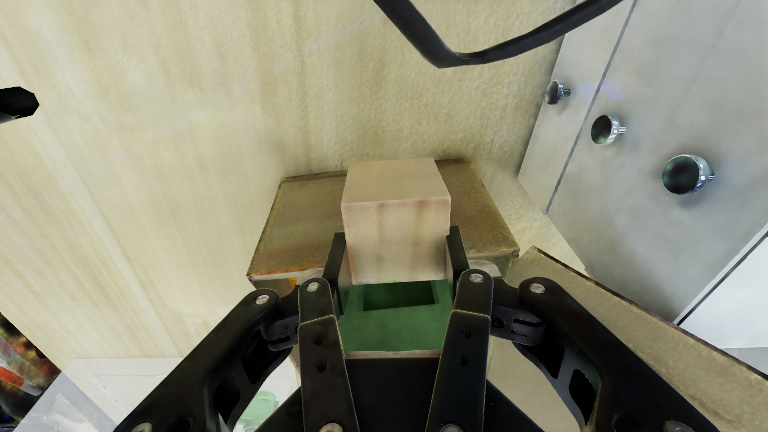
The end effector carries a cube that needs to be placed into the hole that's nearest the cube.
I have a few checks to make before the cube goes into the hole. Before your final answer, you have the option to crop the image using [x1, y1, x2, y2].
[290, 90, 600, 400]
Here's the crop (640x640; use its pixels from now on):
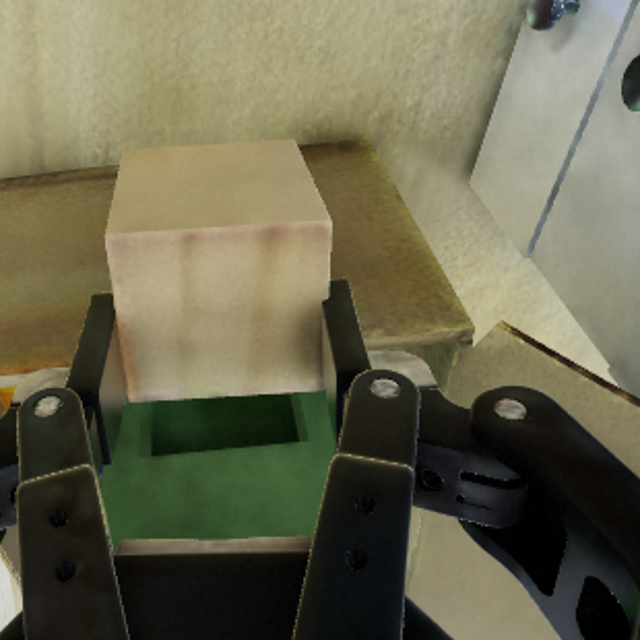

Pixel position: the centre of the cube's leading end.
(220, 335)

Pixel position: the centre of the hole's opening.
(217, 380)

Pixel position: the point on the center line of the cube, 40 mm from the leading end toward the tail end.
(213, 202)

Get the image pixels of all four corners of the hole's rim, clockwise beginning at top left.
(142, 330), (282, 316), (309, 441), (138, 457)

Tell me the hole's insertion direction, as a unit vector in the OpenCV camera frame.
[0.10, 0.79, 0.61]

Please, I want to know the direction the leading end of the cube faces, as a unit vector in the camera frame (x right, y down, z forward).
[0.06, 0.87, 0.49]

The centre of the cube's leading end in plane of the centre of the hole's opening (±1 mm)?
No

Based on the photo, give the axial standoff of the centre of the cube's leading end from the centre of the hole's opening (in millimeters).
30.7 mm

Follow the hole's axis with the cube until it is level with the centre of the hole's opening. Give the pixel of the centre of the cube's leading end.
(228, 408)

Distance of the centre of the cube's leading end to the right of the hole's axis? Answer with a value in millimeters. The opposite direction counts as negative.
2.5

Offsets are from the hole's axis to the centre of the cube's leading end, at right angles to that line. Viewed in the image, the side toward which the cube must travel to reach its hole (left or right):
Left

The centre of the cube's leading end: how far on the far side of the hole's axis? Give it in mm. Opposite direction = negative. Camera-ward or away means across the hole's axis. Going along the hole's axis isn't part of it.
-11.9

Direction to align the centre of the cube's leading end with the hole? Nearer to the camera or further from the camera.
Further

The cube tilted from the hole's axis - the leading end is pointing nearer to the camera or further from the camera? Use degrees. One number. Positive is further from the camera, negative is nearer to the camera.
-8

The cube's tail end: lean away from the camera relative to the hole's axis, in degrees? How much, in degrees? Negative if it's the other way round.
8

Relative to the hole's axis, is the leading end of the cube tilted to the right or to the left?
Left

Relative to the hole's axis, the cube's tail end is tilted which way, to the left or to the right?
Right

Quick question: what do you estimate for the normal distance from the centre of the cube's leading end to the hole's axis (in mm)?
12.1 mm
